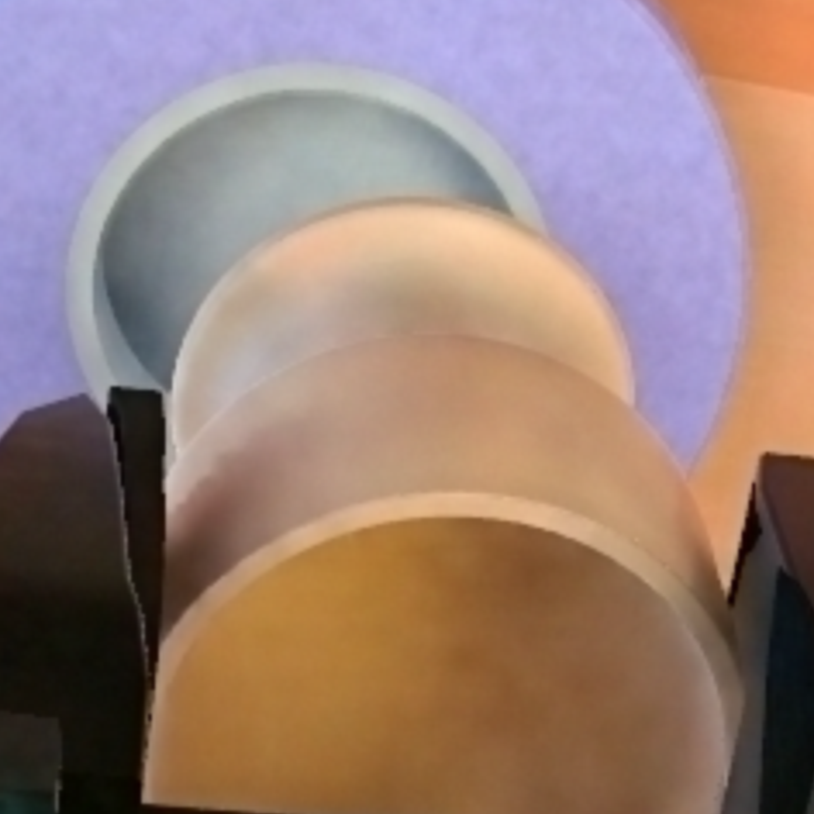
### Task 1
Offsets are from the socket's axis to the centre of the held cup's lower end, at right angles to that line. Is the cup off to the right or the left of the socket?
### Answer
It's off to the right.

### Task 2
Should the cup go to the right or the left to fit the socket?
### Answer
It should go to the left.

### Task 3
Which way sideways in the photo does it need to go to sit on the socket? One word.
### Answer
left

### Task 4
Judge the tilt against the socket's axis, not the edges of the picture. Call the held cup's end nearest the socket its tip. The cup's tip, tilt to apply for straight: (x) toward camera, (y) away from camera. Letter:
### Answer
y

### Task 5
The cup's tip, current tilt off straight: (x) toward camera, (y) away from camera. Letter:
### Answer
x

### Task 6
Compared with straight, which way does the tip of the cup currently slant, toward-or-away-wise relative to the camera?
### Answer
Toward the camera

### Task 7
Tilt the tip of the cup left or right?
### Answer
Right

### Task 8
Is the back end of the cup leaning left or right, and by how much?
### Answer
Right, 2°

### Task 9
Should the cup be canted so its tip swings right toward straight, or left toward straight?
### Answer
Right
